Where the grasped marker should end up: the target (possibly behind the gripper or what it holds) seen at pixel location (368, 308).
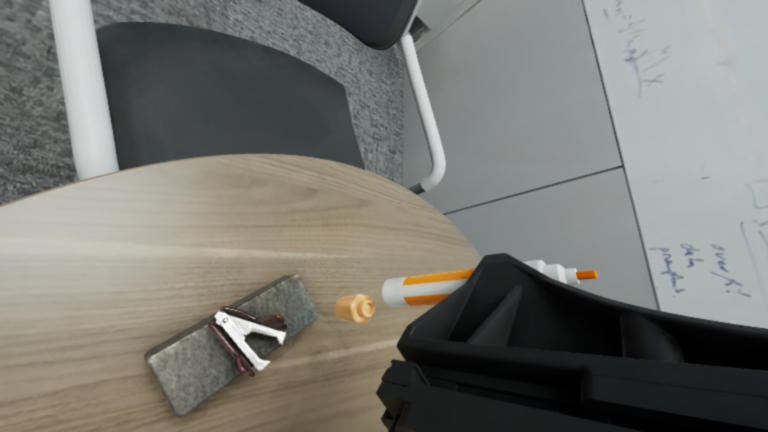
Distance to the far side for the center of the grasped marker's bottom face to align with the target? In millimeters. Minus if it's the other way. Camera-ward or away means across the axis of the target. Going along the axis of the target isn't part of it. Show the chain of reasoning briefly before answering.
Leading end at (390, 292), target at (368, 308)
Gap along the axis ≈ 11.8 mm
Pushed straight on, it lands at (378, 293)
Its miss has a component of 9.7 px to the far side
Scale that way ≈ 1.17 px/mm
Offset = 9.7 / 1.17 = 8.3 mm
Answer: -8.3
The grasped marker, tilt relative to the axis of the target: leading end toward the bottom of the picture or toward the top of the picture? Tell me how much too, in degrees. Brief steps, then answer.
Leading end at (390, 292)
50 mm back along its center line: (461, 286)
If it were straight, that would be at (455, 290)
The difference has a component of 3.9 px toward the top of the picture
At about 1.94 px/mm, that's 3.9 / 1.94 = 2.0 mm
Its tail end leans asin(2.0 / 50) = 2° that way, so its leading end points toward the bottom of the picture
Answer: 2° down
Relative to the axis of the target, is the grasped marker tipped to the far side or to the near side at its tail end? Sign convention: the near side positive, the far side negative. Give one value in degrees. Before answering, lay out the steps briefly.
If it were straight, the grasped marker would be seen about 43° from end-on
It's seen about 51° from end-on
Its tail end leans 51 - 43 = 8° to the far side, so its leading end points to the near side
Answer: -8
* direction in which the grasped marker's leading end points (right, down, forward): [-0.76, 0.23, 0.61]
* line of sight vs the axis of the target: 39°
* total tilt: 9°
